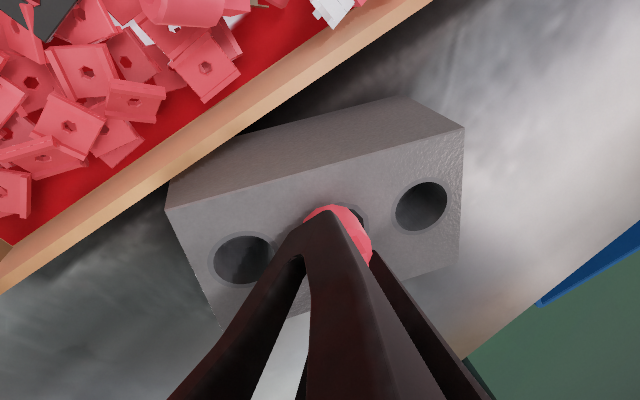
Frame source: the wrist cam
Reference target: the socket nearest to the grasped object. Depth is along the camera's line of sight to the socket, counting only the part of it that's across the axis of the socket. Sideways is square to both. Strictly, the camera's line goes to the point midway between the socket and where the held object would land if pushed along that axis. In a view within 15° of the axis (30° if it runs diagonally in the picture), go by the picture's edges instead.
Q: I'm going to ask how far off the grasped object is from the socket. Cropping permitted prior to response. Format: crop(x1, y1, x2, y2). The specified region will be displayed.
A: crop(240, 150, 400, 310)
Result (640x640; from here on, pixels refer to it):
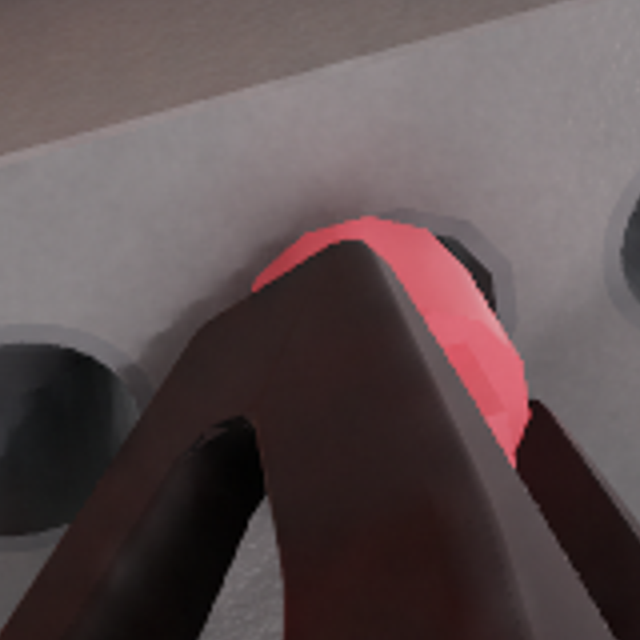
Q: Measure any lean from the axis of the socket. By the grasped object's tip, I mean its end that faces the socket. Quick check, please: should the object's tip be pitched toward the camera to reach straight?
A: Yes
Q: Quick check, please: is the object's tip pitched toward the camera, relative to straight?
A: No
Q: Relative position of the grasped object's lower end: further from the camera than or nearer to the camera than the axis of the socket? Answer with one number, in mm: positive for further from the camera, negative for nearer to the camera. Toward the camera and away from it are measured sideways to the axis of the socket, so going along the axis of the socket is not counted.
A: -4.0
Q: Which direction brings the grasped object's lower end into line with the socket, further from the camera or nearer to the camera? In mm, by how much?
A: 4.0 mm further
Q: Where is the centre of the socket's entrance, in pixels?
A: x=384, y=332
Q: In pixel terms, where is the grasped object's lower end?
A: x=354, y=319
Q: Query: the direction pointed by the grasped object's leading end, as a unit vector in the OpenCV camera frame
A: [-0.21, -0.43, 0.88]
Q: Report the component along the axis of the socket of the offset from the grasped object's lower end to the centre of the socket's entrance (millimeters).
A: 2.0
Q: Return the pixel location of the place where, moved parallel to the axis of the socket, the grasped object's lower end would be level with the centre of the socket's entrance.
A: x=347, y=305
